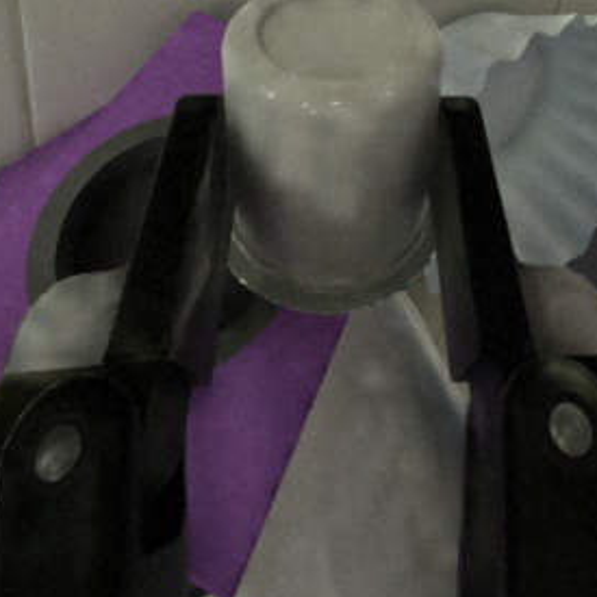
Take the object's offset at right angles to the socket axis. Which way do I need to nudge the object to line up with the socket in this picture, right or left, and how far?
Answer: Left, 34.4 mm
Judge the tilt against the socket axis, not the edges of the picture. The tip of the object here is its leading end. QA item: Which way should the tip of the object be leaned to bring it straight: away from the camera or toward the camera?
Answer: The tip should be leaned 16° away from the camera.
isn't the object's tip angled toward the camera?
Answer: yes
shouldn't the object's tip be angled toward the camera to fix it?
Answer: no
